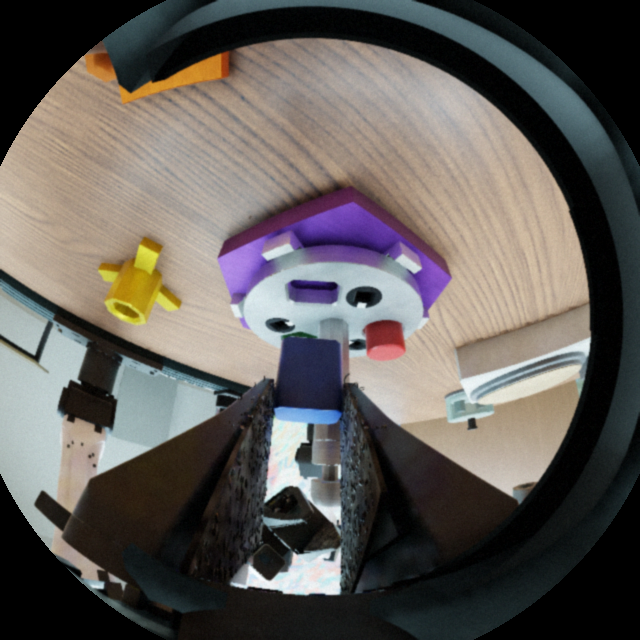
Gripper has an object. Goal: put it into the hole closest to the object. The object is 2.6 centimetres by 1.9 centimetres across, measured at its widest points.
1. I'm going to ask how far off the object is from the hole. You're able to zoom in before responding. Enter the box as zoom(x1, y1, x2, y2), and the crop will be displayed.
zoom(220, 230, 470, 480)
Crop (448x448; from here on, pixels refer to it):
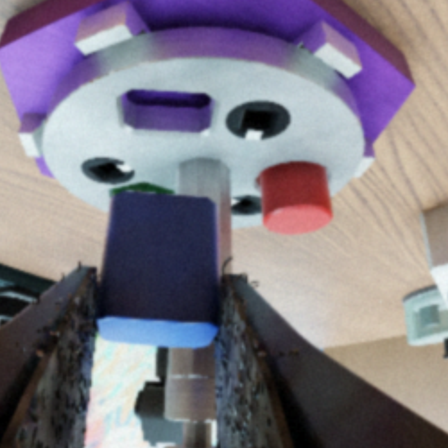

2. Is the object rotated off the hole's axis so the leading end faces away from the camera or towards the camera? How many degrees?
9.1° away

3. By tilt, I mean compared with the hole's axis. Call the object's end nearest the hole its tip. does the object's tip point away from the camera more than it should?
yes

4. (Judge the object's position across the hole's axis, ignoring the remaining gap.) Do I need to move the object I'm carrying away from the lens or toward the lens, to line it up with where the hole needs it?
I need to move it away from the lens.
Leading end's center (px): x=163, y=212
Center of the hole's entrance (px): x=167, y=115
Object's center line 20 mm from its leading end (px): x=159, y=285
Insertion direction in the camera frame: [0.03, -0.86, 0.51]
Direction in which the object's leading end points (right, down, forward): [0.02, -0.77, 0.64]
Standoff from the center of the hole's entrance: 33.0 mm
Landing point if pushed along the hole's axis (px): x=169, y=108
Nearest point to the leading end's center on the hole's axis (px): x=161, y=218
